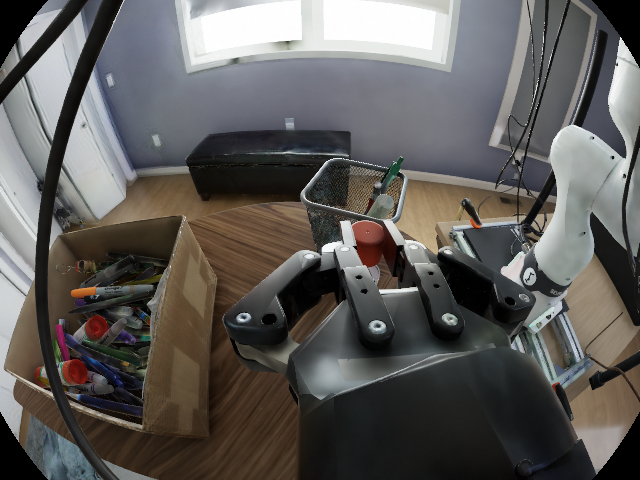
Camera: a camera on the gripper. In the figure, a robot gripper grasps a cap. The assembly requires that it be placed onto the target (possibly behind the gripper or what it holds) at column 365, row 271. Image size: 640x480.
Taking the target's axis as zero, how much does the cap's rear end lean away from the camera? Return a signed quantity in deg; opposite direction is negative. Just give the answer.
4
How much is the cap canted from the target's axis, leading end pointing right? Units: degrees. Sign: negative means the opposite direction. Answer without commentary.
2
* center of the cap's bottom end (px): x=363, y=254
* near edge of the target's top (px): x=362, y=283
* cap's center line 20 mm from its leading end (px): x=367, y=233
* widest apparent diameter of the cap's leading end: 36 px
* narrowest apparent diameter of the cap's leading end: 26 px
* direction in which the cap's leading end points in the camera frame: [0.01, 0.73, 0.68]
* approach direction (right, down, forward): [0.00, 0.68, 0.73]
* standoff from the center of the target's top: 20.1 mm
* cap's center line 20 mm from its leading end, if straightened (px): x=367, y=234
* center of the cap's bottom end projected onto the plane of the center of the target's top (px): x=360, y=270
